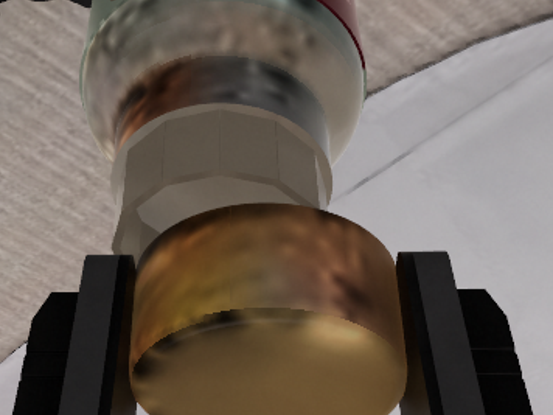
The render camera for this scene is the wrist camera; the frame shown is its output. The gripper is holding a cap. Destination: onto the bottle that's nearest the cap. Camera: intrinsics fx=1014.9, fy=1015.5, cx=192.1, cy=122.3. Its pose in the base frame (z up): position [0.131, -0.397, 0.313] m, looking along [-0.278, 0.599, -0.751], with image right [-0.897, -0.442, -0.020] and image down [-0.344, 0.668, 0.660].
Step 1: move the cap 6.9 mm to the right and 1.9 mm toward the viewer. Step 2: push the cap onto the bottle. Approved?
Not yet. That move goes the wrong way. Tilt the cap's tail end 5 deg toward the viewer, pivoting on its leading end. Shift the cap 6.9 mm to the left and 1.9 mm toward the viewer. Then push it straight on.
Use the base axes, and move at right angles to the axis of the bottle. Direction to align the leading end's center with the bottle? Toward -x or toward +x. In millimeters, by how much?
+x, 7.0 mm
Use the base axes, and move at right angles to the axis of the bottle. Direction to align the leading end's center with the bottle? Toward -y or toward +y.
+y
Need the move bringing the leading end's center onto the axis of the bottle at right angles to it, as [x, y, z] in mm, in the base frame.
[7.0, 1.6, 0.0]
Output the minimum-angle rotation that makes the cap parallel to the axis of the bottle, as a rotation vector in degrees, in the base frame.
[5, 2, 0]
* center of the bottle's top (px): (220, 248)
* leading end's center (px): (265, 283)
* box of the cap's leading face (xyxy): [134, 200, 396, 351]
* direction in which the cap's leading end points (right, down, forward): [0.03, -0.73, 0.69]
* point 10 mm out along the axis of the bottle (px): (220, 297)
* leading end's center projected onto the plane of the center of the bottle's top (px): (263, 255)
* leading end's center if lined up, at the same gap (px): (220, 276)
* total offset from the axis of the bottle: 7.2 mm
